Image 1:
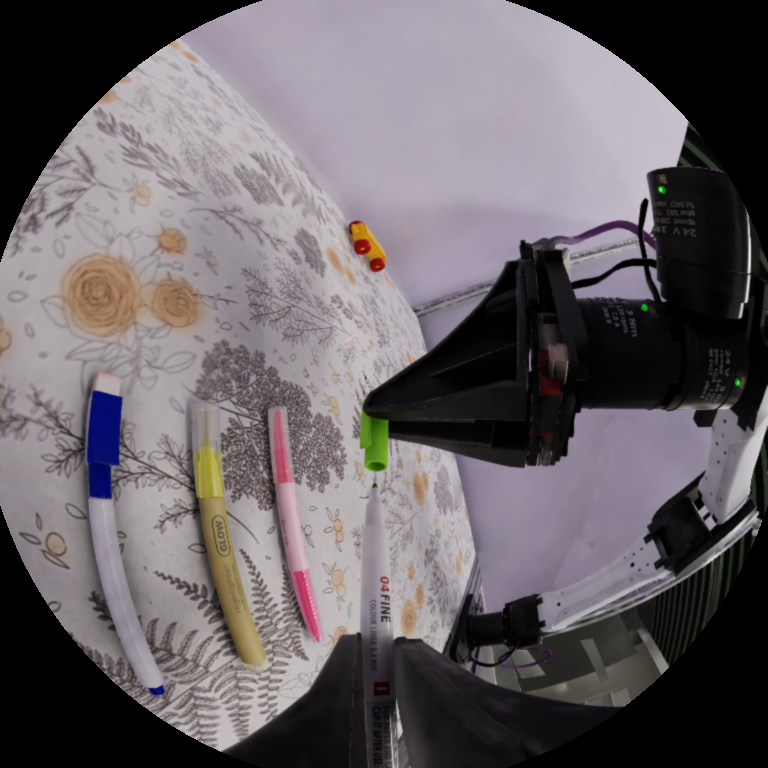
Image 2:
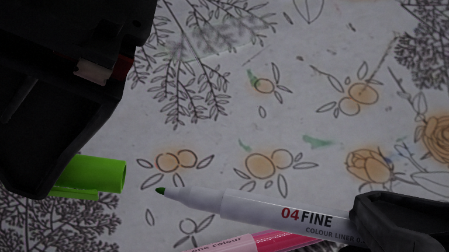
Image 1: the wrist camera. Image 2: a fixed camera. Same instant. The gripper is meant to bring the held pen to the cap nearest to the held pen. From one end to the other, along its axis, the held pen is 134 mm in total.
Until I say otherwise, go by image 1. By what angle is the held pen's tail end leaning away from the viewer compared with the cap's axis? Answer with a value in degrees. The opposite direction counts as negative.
-12
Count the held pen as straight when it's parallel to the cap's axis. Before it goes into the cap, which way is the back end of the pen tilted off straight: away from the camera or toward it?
The back end is tilted 12° toward the camera.
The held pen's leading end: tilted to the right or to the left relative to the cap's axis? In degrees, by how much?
2 degrees left
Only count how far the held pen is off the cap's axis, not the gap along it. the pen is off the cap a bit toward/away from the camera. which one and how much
toward, 6 mm
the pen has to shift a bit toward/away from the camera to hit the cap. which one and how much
away, 6 mm
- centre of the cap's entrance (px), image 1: (375, 466)
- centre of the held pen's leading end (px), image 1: (374, 482)
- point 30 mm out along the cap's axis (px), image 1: (373, 527)
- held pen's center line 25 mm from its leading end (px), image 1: (375, 534)
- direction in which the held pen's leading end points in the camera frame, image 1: [-0.02, -0.54, 0.84]
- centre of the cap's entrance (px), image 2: (123, 177)
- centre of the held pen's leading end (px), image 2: (155, 189)
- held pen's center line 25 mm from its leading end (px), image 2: (228, 204)
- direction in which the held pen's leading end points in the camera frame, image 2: [-0.96, -0.18, 0.22]
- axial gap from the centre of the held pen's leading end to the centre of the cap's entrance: 11 mm
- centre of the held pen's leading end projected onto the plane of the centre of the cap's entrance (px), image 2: (121, 184)
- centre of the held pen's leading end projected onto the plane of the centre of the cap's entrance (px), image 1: (375, 460)
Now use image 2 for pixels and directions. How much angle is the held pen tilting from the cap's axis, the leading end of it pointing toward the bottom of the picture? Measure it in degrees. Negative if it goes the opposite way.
-4
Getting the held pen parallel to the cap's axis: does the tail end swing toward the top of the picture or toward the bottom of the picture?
up
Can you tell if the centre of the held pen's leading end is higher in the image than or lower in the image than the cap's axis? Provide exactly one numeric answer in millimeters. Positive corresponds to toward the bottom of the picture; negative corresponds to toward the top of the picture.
3
